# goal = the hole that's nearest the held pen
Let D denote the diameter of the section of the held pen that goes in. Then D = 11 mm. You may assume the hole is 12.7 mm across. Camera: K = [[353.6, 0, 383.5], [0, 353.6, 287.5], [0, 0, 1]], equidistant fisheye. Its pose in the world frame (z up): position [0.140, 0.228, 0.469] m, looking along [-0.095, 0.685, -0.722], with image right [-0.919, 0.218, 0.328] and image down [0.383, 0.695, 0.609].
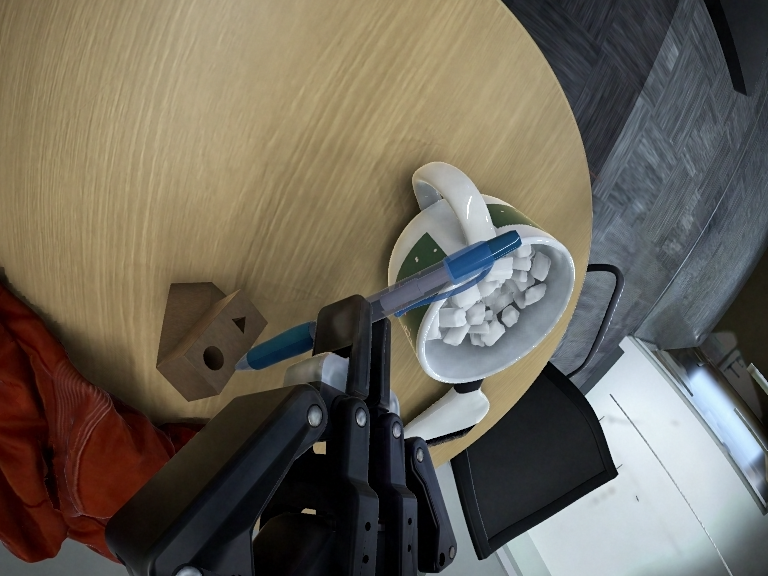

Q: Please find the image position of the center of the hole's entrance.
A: [213, 358]
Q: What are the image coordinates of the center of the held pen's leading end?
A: [235, 368]
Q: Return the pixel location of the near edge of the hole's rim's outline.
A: [204, 361]
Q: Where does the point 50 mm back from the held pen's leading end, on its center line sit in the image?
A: [311, 334]
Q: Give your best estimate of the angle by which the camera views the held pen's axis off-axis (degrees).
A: 43°
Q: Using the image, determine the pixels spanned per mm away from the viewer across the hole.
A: 1.6
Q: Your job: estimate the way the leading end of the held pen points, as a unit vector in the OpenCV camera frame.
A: [-0.85, 0.40, 0.34]
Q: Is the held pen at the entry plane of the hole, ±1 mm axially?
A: No
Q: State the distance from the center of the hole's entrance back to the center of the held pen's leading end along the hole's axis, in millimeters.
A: 11.5 mm
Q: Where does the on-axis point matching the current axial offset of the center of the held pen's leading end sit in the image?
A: [226, 353]
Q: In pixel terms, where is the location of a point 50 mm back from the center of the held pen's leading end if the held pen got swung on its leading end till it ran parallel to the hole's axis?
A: [309, 344]
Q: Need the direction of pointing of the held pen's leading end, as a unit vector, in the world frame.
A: [0.90, 0.33, -0.28]
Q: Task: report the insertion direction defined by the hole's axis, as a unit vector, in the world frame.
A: [0.86, 0.33, -0.38]
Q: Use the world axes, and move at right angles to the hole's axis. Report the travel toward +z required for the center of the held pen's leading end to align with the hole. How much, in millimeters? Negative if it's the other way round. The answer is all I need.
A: -4.7
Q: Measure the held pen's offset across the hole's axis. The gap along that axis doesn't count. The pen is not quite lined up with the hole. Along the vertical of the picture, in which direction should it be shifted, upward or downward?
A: Upward
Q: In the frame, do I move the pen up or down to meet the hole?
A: up
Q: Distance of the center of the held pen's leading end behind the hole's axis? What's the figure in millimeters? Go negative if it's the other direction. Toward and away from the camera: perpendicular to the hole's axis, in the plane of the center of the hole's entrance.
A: 2.3
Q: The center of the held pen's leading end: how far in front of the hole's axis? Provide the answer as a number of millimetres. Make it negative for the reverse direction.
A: -2.3
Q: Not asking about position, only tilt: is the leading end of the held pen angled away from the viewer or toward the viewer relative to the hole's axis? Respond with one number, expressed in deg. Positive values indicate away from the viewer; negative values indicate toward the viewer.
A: -4
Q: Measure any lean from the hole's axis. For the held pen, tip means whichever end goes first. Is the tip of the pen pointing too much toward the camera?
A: Yes
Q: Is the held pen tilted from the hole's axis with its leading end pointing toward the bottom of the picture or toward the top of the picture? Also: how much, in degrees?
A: Down, 4°
